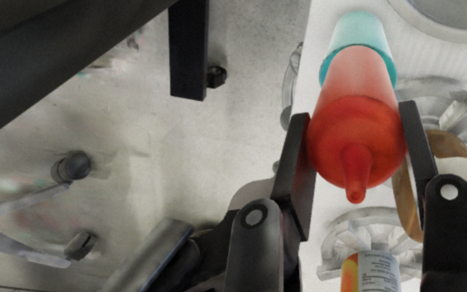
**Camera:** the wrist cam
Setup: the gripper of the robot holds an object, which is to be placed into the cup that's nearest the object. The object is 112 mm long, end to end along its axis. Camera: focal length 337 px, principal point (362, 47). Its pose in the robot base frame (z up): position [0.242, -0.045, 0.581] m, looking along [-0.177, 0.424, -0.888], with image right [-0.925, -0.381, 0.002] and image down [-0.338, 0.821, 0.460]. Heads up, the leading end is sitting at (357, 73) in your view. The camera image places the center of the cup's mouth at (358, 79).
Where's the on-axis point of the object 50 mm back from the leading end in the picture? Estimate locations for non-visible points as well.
(357, 105)
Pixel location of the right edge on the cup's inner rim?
(396, 79)
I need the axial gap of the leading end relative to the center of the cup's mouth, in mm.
7.1 mm
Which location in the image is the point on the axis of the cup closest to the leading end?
(358, 85)
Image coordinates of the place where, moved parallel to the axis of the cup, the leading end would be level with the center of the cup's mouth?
(357, 67)
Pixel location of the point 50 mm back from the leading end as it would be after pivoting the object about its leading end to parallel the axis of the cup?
(356, 131)
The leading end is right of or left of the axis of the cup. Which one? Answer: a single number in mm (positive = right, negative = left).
-0.4
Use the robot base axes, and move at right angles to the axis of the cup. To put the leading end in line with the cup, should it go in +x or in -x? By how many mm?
-x, 3.5 mm
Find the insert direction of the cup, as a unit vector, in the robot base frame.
[0.00, 0.00, -1.00]
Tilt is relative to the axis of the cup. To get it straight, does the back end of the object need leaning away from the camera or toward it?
Away from the camera
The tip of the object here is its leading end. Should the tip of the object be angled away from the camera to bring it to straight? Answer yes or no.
no
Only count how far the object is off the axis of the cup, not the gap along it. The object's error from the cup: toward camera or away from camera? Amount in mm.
Toward camera, 8.5 mm.
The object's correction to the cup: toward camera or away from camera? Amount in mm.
Away from camera, 8.5 mm.
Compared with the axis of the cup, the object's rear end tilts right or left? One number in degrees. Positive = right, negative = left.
0
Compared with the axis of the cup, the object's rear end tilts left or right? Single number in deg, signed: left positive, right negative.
0
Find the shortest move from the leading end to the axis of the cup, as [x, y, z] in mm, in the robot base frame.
[-3.5, 7.8, 0.0]
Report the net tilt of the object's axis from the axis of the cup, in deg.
15°
